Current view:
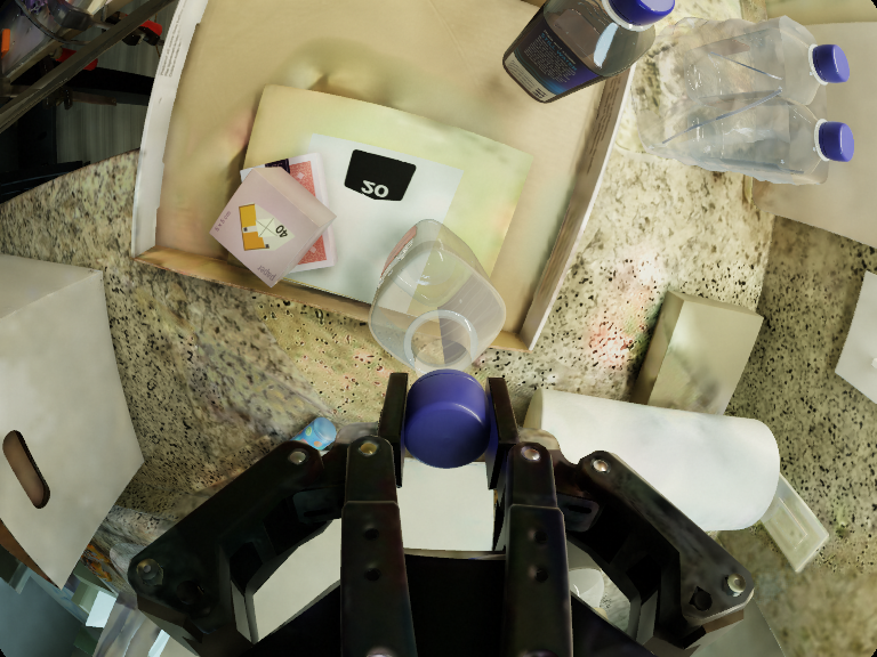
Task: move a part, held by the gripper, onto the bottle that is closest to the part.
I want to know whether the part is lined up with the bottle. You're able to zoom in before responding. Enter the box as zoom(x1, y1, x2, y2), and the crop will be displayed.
zoom(350, 300, 540, 490)
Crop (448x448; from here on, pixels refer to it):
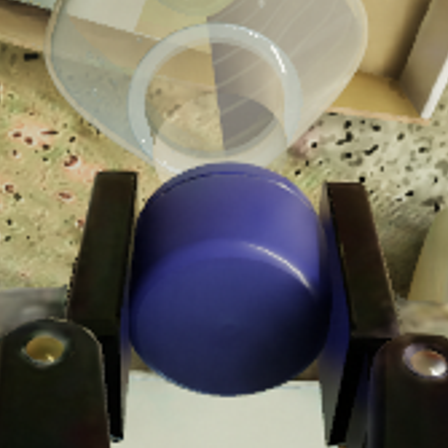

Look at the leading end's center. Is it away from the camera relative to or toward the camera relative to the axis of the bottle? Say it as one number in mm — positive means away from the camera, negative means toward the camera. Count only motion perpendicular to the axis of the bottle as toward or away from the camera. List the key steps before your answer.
Leading end at (228, 238), bottle at (221, 154)
Gap along the axis ≈ 17.4 mm
Pushed straight on, it lands at (221, 181)
Its miss has a component of 26.4 px away from the camera
Scale that way ≈ 4.99 px/mm
Offset = 26.4 / 4.99 = 5.3 mm
Final answer: 5.3
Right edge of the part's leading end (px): (321, 230)
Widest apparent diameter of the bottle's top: 136 px
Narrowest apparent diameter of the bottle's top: 116 px
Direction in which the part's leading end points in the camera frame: [0.01, -0.41, 0.91]
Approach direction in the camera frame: [-0.05, -0.41, 0.91]
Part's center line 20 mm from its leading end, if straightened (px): (238, 321)
